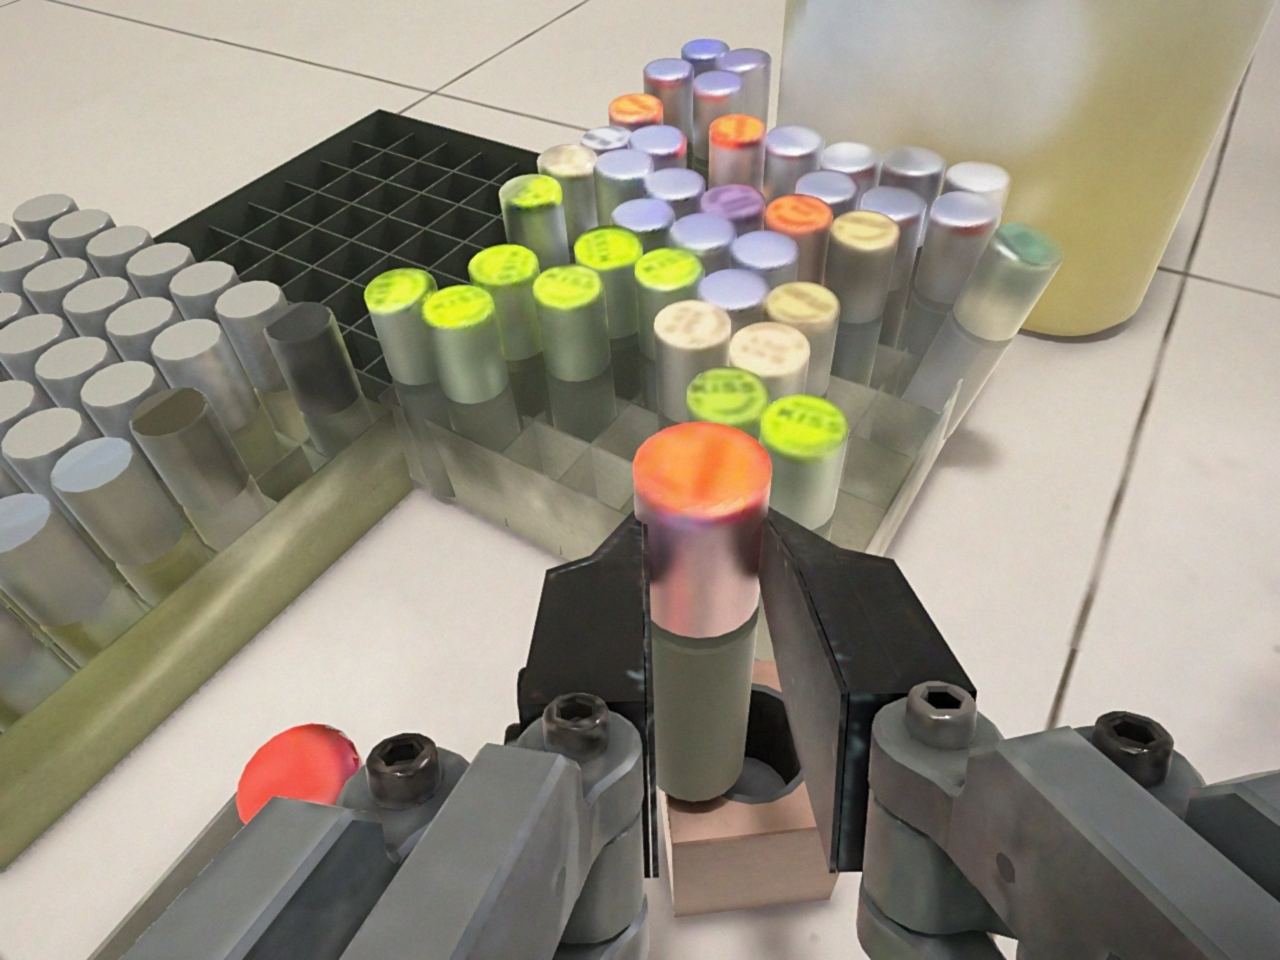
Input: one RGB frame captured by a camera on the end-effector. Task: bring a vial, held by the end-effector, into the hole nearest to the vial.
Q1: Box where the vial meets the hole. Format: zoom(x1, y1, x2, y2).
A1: zoom(440, 480, 860, 900)
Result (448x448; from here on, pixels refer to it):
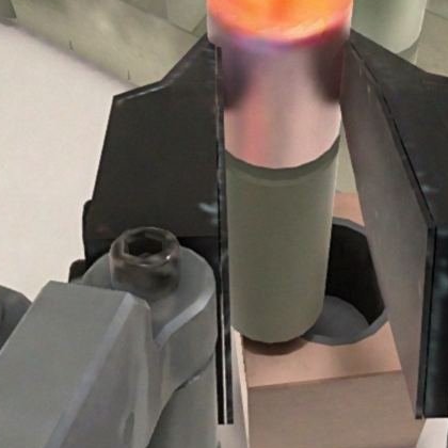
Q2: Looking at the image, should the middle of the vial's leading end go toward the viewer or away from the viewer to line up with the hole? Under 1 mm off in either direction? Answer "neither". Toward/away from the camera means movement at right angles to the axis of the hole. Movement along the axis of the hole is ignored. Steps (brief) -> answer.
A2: Leading end at (269, 298), hole at (329, 277)
Gap along the axis ≈ 2.6 mm
Pushed straight in, it lands at (269, 304)
Its miss has a component of 32.5 px toward the viewer
Scale that way ≈ 4.97 px/mm
Offset = 32.5 / 4.97 = 6.5 mm
So: Away
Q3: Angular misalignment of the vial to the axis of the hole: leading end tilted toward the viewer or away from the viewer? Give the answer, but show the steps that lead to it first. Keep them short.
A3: Leading end at (269, 298)
50 mm back along its center line: (275, 120)
If it were straight, that would be at (271, 150)
The difference has a component of 31.7 px away from the viewer
At about 5.62 px/mm, that's 31.7 / 5.62 = 5.6 mm
Its upper end leans asin(5.6 / 50) = 6° that way, so its leading end points toward the viewer
So: Toward
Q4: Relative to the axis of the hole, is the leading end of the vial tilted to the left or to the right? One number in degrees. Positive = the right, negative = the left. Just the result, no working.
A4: 0
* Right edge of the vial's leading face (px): (321, 303)
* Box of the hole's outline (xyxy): [269, 223, 390, 337]
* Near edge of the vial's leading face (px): (265, 346)
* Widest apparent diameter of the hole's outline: 123 px
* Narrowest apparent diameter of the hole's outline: 111 px
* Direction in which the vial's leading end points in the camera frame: [0.02, 0.75, 0.66]
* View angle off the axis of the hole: 26°
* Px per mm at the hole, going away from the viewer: 4.9
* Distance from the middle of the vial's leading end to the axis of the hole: 12.8 mm
